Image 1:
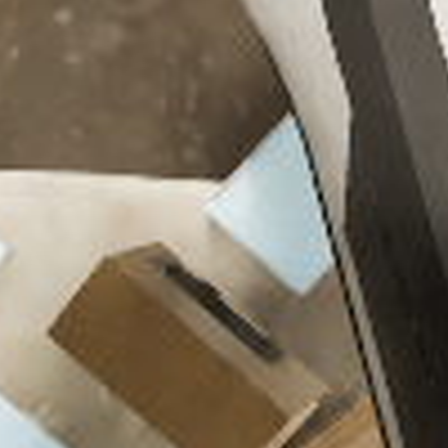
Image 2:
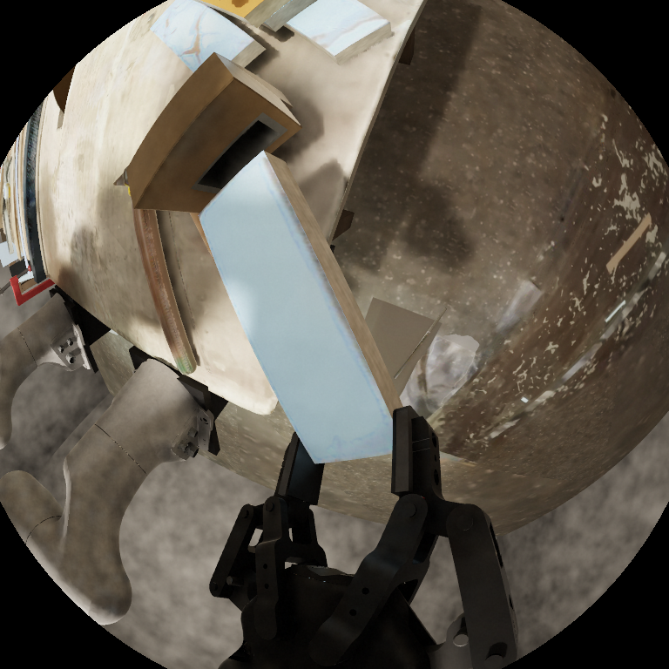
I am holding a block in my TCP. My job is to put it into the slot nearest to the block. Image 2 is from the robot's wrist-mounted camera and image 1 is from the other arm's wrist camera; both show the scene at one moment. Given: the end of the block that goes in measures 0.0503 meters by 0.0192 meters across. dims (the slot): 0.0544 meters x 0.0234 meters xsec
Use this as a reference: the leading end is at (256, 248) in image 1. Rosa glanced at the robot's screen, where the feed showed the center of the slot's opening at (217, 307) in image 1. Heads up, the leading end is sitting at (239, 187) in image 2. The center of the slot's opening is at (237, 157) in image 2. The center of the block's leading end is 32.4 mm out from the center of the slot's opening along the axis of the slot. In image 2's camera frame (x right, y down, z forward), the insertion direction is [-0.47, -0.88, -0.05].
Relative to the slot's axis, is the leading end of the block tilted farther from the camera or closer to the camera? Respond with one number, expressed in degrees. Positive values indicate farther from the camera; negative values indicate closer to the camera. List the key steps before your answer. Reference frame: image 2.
If it were straight, the block would be seen about 54° from end-on
It's seen about 55° from end-on
Its back end leans 55 - 54 = 1° farther from the camera, so its leading end points closer to the camera
=> -1
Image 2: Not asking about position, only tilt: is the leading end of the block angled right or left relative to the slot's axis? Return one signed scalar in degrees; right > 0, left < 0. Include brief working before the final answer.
Leading end at (239, 187)
50 mm back along its center line: (276, 269)
If it were straight, that would be at (280, 267)
The difference has a component of 5.5 px left
At about 2.18 px/mm, that's 5.5 / 2.18 = 2.5 mm
Its back end leans asin(2.5 / 50) = 3° that way, so its leading end points right
=> 3
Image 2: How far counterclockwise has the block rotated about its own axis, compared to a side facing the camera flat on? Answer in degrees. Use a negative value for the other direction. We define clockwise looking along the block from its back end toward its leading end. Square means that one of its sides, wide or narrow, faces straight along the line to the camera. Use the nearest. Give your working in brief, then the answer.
Across its leading end, its midline runs from (211, 216) to (275, 156)
Square to the camera, that would run from (196, 209) to (285, 169)
So it's rolled about 33° counterclockwise
=> 33
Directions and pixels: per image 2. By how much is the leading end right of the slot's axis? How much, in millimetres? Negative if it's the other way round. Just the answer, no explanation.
-6.7
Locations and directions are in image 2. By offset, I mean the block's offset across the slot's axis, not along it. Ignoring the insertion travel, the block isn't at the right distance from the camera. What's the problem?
It's too close to the camera.
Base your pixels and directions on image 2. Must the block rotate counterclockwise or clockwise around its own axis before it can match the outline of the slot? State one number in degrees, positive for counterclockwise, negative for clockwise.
-1
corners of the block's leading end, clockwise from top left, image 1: (202, 206), (216, 202), (309, 290), (298, 297)
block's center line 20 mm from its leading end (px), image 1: (291, 211)
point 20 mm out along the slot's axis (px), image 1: (248, 270)
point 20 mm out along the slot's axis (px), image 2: (249, 178)
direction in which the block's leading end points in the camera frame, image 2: [-0.43, -0.90, -0.06]
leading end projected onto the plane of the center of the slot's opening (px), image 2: (221, 150)
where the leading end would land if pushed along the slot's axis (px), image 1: (204, 311)
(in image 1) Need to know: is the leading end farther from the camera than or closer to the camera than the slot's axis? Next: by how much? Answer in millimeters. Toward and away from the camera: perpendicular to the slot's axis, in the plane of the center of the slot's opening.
15.1 mm closer
